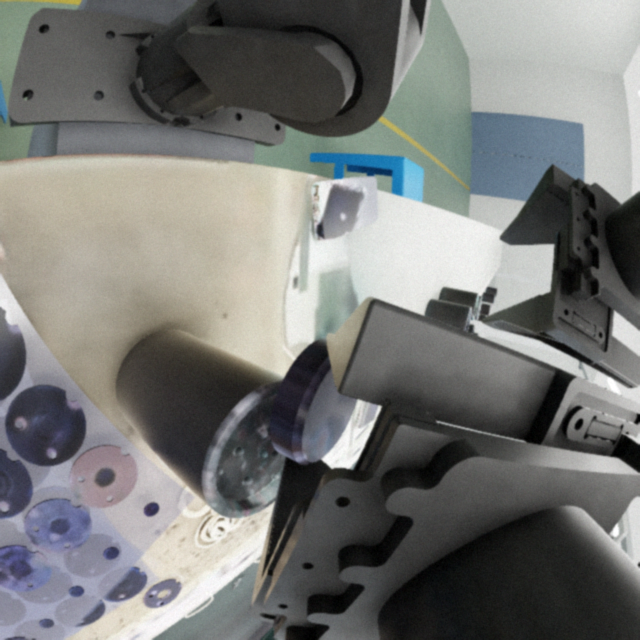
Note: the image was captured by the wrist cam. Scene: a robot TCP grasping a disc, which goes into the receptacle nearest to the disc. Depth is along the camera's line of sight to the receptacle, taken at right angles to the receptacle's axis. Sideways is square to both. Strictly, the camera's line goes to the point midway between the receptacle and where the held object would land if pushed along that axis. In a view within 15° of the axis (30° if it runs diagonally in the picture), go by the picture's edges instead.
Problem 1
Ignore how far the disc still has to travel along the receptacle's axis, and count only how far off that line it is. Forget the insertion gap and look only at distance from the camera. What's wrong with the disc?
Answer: Too far from the camera.

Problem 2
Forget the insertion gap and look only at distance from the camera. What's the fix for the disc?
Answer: Move it toward the camera.

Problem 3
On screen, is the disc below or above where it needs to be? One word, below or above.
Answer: above

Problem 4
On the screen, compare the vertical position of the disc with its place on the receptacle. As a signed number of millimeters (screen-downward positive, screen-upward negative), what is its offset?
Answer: -32 mm

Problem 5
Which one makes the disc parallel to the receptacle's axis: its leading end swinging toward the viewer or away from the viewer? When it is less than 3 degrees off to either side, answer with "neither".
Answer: away
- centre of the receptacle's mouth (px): [270, 455]
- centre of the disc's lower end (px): [310, 398]
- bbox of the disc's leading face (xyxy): [269, 338, 340, 454]
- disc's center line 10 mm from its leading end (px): [328, 406]
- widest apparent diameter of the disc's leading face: 125 px
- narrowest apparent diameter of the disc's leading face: 55 px
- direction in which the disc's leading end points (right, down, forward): [-0.85, -0.24, 0.48]
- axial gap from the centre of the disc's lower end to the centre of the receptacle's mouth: 3 mm
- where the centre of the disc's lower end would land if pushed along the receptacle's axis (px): [305, 396]
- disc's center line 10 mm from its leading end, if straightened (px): [328, 405]
